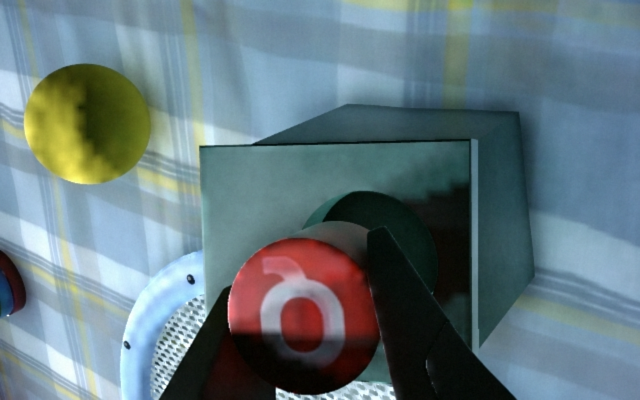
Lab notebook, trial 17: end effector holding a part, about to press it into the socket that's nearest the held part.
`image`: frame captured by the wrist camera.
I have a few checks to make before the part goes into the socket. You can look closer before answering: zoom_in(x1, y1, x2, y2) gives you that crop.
zoom_in(160, 60, 500, 400)
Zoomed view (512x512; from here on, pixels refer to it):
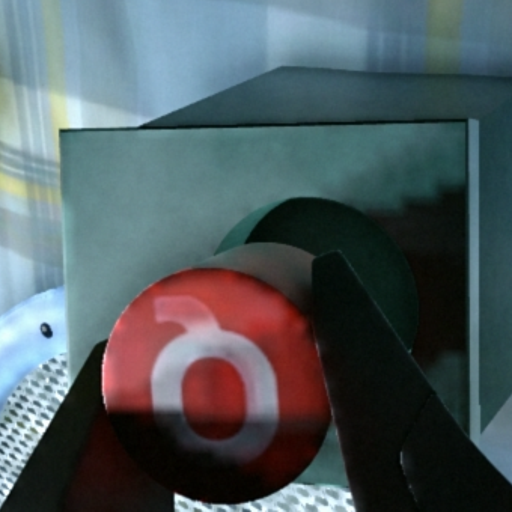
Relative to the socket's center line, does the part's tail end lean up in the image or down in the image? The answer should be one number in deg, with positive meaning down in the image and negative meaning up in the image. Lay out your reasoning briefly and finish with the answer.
Leading end at (269, 339)
20 mm back along its center line: (232, 371)
If it were straight, that would be at (231, 370)
The difference has a component of 0.6 px down in the image
At about 7.56 px/mm, that's 0.6 / 7.56 = 0.1 mm
Its tail end leans asin(0.1 / 20) = 0° that way
Answer: 0
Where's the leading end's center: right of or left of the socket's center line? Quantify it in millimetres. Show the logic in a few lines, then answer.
Leading end at (269, 339), socket at (307, 306)
Gap along the axis ≈ 0.7 mm
Pushed straight in, it lands at (270, 338)
Its miss has a component of 37.2 px left
Scale that way ≈ 6.55 px/mm
Offset = 37.2 / 6.55 = 5.7 mm
Answer: left, 5.7 mm
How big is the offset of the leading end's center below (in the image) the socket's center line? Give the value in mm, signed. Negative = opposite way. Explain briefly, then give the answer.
Leading end at (269, 339), socket at (307, 306)
Gap along the axis ≈ 0.7 mm
Pushed straight in, it lands at (270, 338)
Its miss has a component of 34.4 px down in the image
Scale that way ≈ 6.62 px/mm
Offset = 34.4 / 6.62 = 5.2 mm
Answer: 5.2
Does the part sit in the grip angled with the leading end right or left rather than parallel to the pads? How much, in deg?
0°
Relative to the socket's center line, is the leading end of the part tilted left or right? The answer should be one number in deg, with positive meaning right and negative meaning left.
0
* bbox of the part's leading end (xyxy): [176, 241, 367, 436]
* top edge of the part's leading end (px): (269, 241)
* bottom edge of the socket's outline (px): (307, 414)
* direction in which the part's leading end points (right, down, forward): [0.27, -0.08, 0.96]
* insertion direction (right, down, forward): [0.28, -0.08, 0.96]
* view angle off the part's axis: 18°
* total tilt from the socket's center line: 0°
